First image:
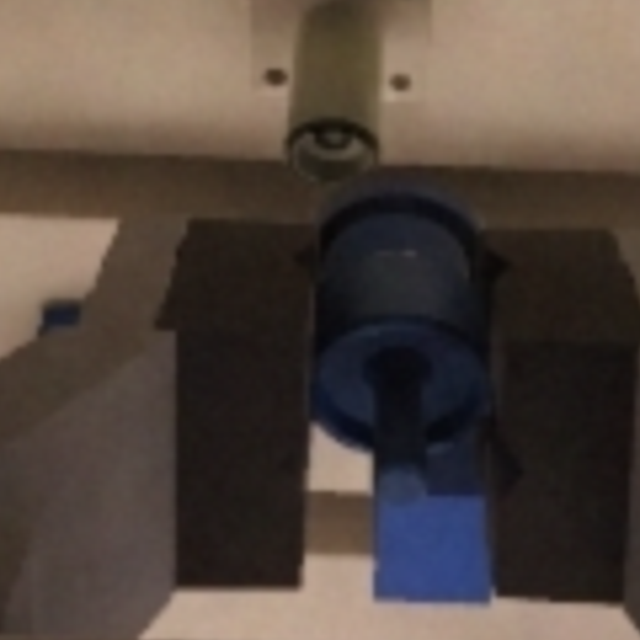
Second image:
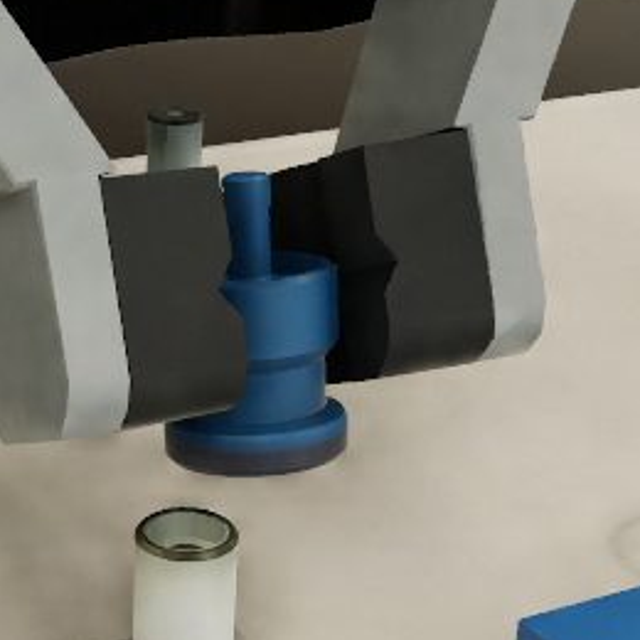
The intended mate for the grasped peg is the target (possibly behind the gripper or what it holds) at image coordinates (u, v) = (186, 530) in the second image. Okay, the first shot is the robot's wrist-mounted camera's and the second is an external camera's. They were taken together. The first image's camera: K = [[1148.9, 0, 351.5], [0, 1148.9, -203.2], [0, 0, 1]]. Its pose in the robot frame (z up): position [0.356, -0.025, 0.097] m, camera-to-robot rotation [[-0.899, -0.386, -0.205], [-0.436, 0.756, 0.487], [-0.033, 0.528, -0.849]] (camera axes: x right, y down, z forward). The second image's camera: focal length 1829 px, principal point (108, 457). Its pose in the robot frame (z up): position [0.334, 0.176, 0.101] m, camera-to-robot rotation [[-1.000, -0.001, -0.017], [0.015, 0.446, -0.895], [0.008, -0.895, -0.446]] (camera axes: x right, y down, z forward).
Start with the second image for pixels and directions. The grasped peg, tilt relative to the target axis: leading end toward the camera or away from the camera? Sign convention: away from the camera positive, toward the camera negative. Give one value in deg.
-10

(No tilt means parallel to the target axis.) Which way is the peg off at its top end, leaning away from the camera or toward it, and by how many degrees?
Away from the camera, 10°

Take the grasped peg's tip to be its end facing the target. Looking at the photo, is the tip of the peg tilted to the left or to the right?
To the right.

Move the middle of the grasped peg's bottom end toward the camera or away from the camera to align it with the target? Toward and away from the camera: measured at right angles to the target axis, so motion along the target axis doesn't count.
toward

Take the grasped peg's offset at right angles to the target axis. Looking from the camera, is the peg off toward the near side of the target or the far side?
Far side

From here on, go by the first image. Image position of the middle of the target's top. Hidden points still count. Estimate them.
(332, 157)

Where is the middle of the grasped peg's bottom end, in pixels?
(394, 235)

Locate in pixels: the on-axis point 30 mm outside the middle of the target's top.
(309, 536)

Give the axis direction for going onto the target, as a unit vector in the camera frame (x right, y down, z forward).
[0.03, -0.53, 0.85]

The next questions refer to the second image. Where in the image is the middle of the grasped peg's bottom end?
(256, 451)

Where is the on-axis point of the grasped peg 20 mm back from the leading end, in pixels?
(245, 200)

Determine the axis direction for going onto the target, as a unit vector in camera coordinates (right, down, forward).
[-0.01, 0.89, 0.45]

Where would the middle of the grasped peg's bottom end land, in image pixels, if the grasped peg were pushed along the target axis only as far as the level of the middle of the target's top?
(253, 523)

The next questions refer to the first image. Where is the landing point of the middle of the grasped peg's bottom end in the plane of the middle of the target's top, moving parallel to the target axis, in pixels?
(394, 171)
